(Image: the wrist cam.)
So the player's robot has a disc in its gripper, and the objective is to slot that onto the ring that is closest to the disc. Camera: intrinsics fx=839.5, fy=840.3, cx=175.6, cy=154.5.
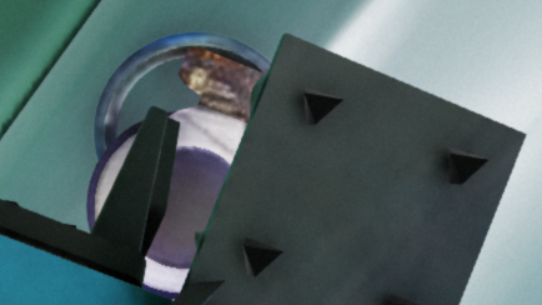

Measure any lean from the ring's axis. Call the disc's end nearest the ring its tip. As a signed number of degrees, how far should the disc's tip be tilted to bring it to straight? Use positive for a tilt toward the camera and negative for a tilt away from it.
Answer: +7.5°

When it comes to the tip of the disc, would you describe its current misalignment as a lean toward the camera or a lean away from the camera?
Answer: Away

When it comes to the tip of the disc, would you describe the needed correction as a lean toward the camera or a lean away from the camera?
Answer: Toward

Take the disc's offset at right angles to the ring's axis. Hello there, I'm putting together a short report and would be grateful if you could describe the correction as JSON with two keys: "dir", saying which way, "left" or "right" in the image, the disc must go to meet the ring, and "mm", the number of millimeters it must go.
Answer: {"dir": "right", "mm": 0.9}

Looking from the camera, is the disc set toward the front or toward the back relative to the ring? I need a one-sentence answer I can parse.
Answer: It is set toward the back.

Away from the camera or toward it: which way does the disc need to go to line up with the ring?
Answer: toward

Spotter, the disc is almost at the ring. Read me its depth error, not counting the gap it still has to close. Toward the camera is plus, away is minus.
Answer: -4.1 mm
